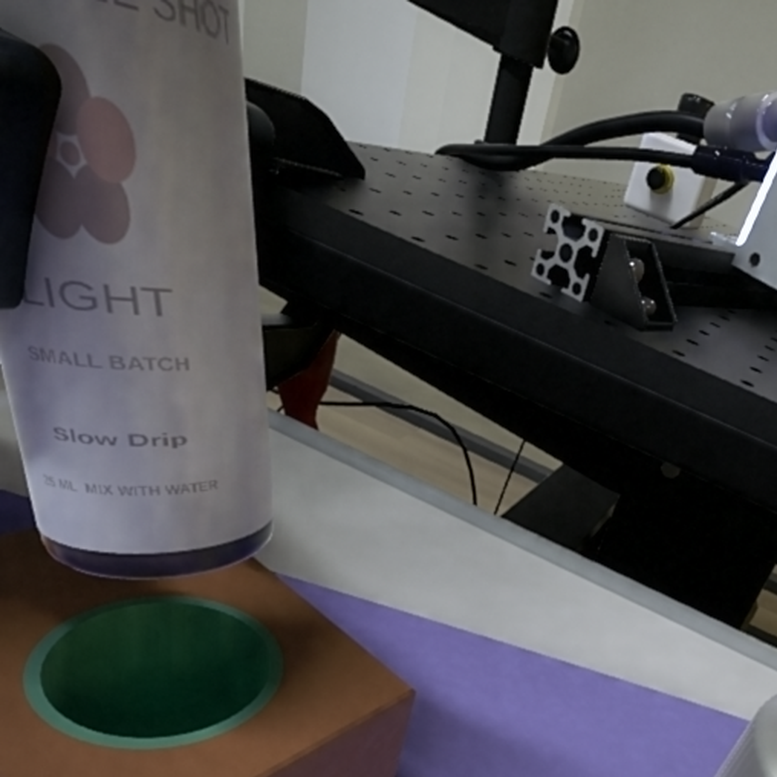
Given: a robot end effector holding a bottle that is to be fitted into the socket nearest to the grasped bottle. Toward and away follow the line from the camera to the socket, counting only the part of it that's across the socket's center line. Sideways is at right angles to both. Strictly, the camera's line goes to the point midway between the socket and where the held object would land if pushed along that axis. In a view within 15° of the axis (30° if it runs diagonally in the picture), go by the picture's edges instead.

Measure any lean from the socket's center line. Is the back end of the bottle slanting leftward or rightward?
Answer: It slants leftward.

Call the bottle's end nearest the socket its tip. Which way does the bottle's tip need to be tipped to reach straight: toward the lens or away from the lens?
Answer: Away from the lens, by 11.7°.

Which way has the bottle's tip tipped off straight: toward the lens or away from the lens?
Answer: Toward the lens, by 11.7°.

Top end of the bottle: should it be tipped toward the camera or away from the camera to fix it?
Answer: toward
